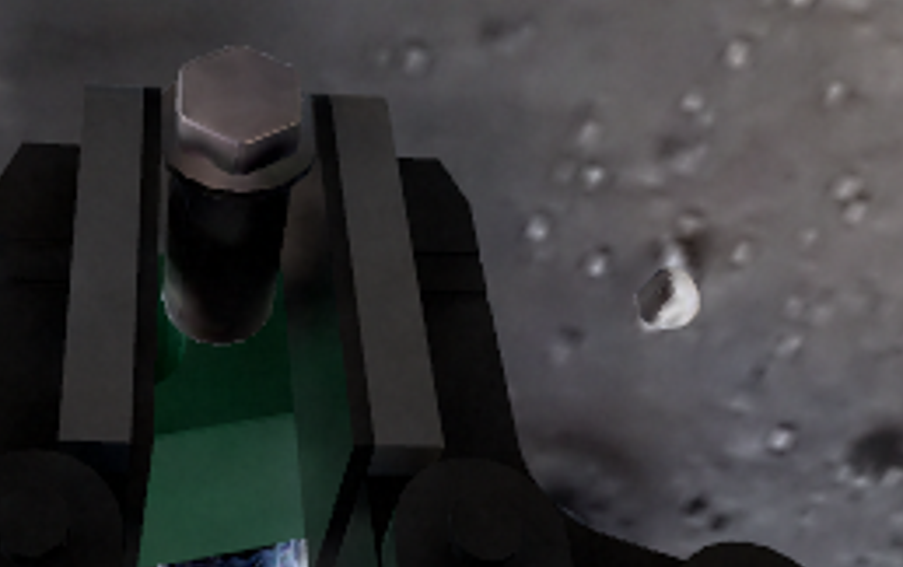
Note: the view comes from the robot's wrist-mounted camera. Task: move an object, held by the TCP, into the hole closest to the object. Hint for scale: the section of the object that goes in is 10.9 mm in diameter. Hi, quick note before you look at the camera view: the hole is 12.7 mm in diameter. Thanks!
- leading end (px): (218, 299)
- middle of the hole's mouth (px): (126, 339)
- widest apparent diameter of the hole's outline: 121 px
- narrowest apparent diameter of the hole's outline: 103 px
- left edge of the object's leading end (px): (162, 296)
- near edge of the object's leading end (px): (215, 347)
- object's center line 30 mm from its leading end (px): (241, 92)
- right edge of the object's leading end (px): (273, 303)
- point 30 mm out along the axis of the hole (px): (131, 170)
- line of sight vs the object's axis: 35 degrees
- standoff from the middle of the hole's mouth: 13.9 mm
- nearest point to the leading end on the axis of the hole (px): (128, 267)
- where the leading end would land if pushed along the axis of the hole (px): (209, 370)

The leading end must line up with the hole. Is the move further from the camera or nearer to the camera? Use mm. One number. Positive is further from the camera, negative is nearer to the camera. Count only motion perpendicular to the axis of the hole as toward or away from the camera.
3.1

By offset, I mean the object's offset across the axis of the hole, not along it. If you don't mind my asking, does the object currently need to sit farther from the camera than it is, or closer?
farther

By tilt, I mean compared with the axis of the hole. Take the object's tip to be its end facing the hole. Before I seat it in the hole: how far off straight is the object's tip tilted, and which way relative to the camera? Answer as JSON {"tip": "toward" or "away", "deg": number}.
{"tip": "toward", "deg": 3}

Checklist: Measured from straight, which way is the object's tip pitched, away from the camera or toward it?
The tip is pitched 3° toward the camera.

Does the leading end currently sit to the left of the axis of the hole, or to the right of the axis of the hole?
right

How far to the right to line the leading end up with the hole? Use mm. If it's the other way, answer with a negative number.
-9.1

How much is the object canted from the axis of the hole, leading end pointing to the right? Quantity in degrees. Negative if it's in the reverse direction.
0
